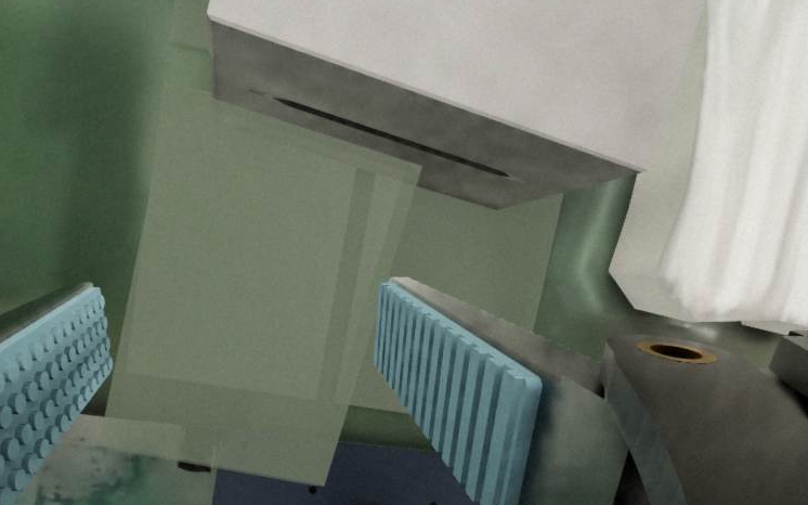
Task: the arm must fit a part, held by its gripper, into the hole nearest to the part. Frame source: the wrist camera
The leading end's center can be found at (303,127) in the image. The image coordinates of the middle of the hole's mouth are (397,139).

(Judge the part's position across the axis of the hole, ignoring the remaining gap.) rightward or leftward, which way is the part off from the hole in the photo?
leftward
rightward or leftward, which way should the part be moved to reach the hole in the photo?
rightward
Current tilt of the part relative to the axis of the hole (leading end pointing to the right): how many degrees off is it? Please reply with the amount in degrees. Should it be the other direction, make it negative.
+1
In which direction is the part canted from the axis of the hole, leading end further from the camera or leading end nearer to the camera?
Nearer
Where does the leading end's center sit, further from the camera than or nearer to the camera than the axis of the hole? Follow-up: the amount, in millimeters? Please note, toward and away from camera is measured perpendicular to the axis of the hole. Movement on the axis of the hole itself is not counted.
Nearer, 5.5 mm
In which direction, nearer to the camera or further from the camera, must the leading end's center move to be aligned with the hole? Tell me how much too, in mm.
Further, 5.5 mm
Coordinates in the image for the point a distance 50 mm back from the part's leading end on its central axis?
(252,325)
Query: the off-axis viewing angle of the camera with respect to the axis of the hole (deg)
69 degrees
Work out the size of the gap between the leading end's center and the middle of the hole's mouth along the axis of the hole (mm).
4.7 mm
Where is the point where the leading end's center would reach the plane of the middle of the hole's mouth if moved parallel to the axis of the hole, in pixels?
(308,107)
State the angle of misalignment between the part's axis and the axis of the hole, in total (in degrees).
5 degrees
